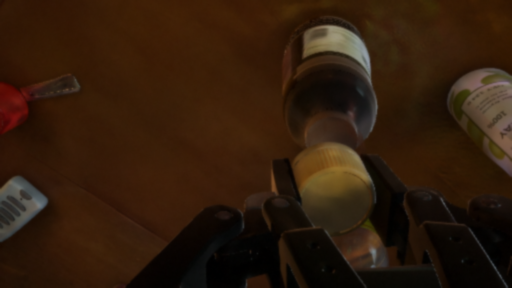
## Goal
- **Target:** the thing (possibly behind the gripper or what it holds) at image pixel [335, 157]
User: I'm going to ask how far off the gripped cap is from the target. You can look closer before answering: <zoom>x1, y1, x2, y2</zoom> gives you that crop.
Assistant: <zoom>240, 130, 370, 260</zoom>
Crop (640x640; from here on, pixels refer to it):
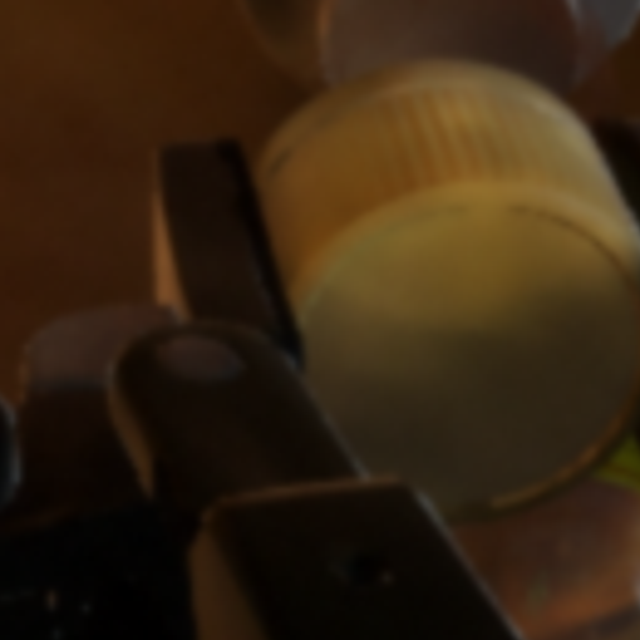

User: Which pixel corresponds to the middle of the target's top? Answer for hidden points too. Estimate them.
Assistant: (467, 137)

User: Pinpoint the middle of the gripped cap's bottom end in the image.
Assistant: (420, 234)

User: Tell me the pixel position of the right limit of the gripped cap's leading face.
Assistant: (615, 205)

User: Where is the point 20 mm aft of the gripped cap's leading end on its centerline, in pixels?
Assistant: (468, 367)

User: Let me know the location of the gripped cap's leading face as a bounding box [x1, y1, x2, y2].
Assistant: [232, 58, 610, 394]

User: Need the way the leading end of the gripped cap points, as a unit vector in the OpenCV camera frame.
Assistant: [-0.02, -0.44, 0.90]

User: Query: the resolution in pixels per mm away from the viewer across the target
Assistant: 9.6

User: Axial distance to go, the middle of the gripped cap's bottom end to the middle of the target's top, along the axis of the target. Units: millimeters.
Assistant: 14.4 mm

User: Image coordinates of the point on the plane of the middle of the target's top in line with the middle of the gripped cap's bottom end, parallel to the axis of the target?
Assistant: (416, 154)

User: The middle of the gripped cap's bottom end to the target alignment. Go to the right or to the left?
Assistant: Right

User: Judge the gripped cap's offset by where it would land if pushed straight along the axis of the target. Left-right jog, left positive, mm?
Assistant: -4.8 mm

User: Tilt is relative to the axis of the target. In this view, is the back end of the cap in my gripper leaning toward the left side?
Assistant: No

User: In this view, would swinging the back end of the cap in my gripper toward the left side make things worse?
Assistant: No

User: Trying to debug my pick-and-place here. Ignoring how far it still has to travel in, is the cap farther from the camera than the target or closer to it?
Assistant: Farther

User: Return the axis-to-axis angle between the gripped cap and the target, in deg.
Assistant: 9 degrees
